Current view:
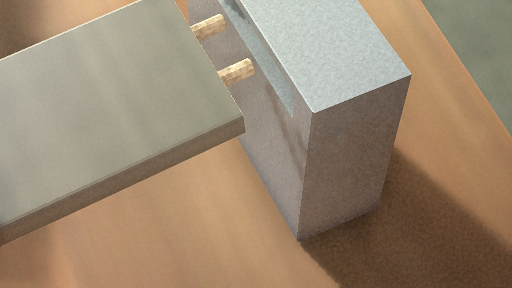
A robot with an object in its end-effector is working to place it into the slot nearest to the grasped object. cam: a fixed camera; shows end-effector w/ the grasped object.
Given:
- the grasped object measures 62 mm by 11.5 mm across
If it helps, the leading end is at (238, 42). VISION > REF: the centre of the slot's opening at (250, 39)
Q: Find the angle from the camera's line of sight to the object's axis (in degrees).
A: 78 degrees
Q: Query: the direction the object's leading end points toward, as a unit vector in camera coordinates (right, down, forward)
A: [0.89, -0.42, 0.18]
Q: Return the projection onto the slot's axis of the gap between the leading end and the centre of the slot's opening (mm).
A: 5.8 mm
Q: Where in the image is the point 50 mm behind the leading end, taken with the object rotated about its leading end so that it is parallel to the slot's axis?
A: (102, 92)
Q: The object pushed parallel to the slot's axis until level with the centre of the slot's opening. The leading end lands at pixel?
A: (253, 37)
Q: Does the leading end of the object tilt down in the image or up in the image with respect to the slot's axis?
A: up
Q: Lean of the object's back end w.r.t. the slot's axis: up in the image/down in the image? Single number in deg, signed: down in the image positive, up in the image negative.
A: 4
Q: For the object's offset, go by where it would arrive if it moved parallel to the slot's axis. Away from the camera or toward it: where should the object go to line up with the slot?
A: Away from it
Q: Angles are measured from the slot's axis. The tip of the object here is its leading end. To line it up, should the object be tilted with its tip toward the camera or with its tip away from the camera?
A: Tilt it 4° with its tip away from the camera.
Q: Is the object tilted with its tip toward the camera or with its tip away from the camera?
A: It's tilted 4° with its tip toward the camera.
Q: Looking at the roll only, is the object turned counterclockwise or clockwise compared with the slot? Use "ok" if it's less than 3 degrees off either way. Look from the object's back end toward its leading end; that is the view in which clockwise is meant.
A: ok
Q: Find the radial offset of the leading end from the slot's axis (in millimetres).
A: 3.4 mm
